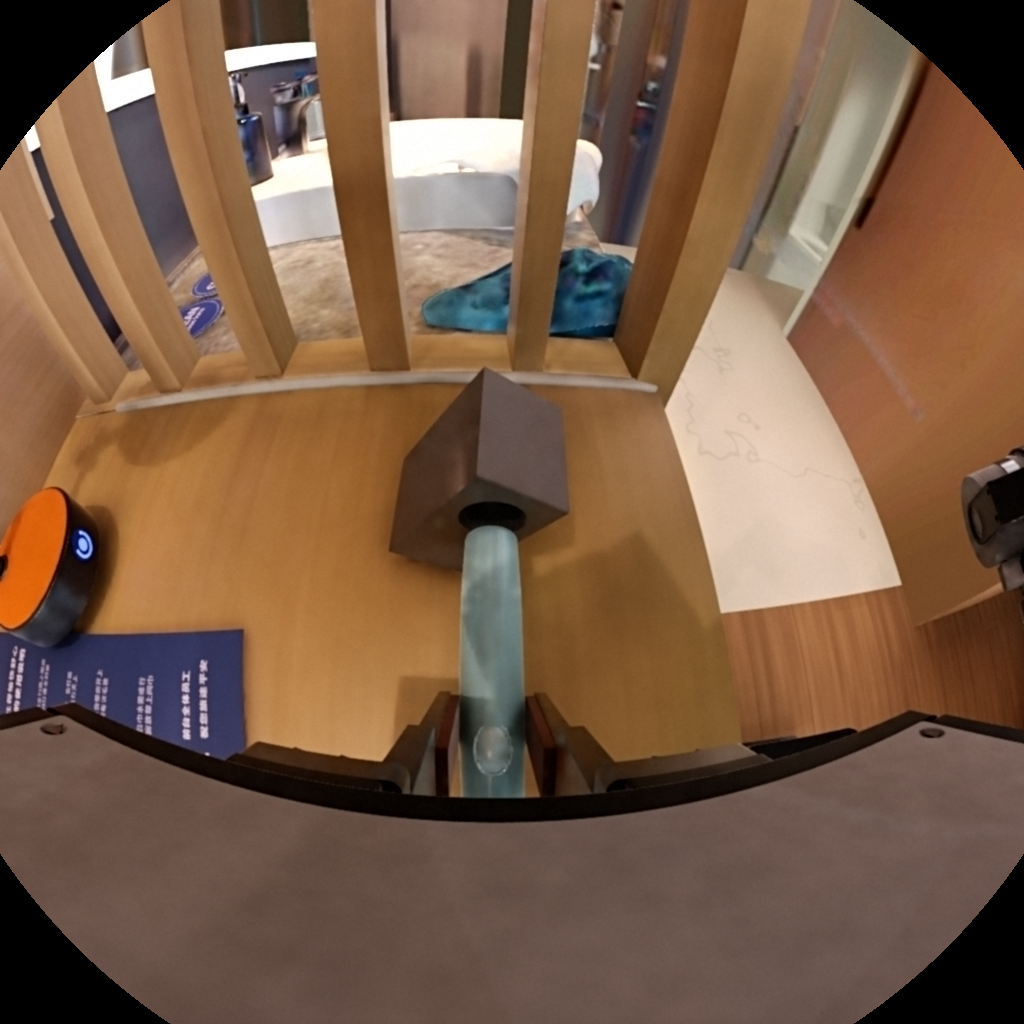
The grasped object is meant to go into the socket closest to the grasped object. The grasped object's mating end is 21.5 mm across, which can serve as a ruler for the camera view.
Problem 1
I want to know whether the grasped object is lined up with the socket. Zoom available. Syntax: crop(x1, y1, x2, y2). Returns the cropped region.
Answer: crop(280, 390, 620, 730)
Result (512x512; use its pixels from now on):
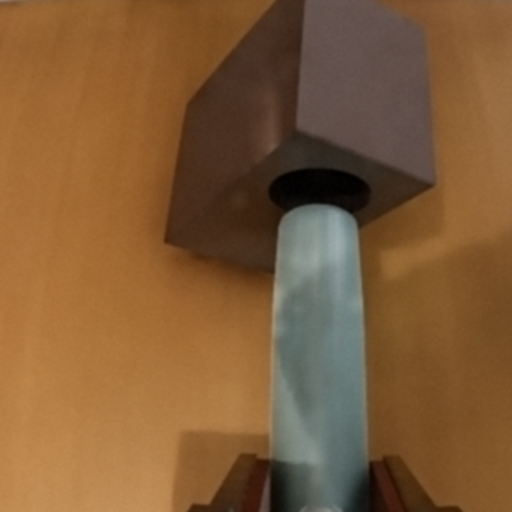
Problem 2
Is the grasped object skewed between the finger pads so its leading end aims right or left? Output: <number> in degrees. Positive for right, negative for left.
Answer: -1
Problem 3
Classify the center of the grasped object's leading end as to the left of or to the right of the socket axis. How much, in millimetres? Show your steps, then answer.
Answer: Leading end at (318, 217), socket at (319, 194)
Gap along the axis ≈ 5.0 mm
Pushed straight in, it lands at (318, 200)
Its miss has a component of 0.8 px left
Scale that way ≈ 3.9 px/mm
Offset = 0.8 / 3.9 = 0.2 mm
So: Left, 0.2 mm
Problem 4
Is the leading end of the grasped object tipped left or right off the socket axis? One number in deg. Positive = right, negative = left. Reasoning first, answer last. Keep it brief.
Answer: Leading end at (318, 217)
50 mm back along its center line: (318, 415)
If it were straight, that would be at (312, 414)
The difference has a component of 6.2 px right
At about 4.43 px/mm, that's 6.2 / 4.43 = 1.4 mm
Its tail end leans asin(1.4 / 50) = 2° that way, so its leading end points left
So: -2
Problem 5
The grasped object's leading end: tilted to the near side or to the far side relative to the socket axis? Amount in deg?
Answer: 0°
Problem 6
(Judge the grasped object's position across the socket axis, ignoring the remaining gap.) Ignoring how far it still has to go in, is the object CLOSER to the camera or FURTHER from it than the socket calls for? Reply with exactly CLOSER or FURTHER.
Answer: FURTHER
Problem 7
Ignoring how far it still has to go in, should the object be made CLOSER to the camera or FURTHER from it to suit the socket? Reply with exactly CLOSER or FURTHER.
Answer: CLOSER
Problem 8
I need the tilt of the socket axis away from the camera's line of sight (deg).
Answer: 62°
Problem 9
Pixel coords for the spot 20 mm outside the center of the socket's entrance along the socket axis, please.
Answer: (317, 267)
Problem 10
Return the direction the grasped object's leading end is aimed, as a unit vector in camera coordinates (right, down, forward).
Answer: [-0.02, -0.87, 0.49]
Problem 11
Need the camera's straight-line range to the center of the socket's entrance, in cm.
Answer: 16.2 cm
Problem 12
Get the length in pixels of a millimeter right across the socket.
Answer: 3.9
